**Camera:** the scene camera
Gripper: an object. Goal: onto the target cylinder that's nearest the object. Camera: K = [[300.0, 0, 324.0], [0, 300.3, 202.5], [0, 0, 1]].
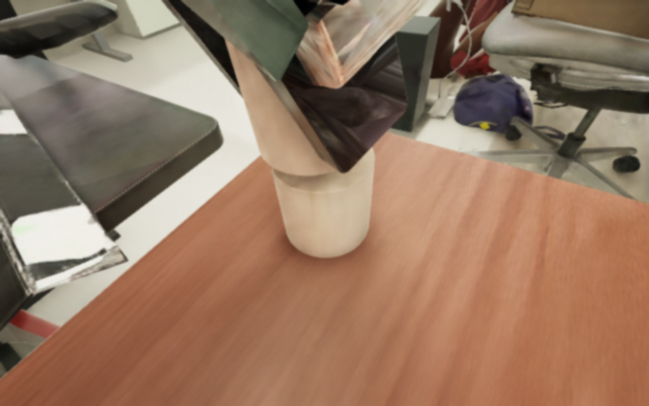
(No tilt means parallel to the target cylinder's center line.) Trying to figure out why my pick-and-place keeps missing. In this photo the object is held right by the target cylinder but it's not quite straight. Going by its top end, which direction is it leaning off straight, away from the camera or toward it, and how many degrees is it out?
Toward the camera, 3°
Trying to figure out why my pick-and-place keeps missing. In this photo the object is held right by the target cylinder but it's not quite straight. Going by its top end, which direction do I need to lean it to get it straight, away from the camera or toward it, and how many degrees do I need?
Away from the camera, 3°
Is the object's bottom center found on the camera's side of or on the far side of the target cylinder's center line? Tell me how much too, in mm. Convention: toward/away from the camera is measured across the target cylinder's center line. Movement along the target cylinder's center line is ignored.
far side, 1.9 mm
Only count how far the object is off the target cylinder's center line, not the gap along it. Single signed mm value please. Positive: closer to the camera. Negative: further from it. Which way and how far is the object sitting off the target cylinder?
-1.9
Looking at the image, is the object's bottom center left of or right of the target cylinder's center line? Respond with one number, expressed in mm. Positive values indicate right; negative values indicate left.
-2.1
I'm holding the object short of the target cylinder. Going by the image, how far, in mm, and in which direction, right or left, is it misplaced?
2.1 mm, left
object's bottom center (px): (312, 138)
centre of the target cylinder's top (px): (322, 155)
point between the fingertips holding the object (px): (318, 107)
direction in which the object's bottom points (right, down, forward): [0.09, 0.64, 0.76]
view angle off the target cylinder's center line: 52 deg
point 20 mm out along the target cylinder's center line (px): (315, 85)
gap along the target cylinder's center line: 4.3 mm
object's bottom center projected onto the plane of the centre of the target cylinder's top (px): (314, 151)
